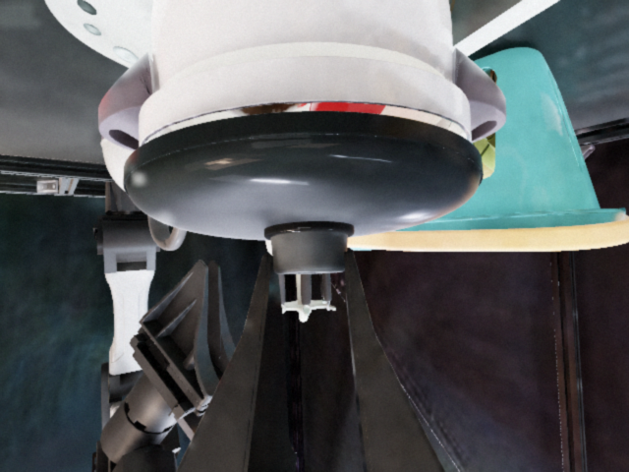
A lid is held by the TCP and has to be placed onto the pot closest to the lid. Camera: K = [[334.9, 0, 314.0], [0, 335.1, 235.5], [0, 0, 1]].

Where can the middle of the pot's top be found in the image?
(307, 163)

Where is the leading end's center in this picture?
(305, 187)

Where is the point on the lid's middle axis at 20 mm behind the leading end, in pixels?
(307, 241)

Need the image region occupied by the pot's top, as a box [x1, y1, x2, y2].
[138, 99, 470, 189]

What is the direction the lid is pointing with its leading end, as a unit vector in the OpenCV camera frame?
[-0.04, -0.99, 0.14]

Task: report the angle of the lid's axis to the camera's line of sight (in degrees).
74

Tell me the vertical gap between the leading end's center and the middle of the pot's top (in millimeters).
10

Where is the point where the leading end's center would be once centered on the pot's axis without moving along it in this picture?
(308, 190)

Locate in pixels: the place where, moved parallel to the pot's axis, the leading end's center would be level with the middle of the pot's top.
(304, 160)

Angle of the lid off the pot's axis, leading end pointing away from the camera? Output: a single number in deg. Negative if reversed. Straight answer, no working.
7

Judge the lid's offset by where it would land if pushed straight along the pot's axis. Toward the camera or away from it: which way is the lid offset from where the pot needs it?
Toward

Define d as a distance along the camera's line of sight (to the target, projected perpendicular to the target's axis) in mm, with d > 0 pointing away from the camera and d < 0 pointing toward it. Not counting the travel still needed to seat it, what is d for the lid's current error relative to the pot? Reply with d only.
-6

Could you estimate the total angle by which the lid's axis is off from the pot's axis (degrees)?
7
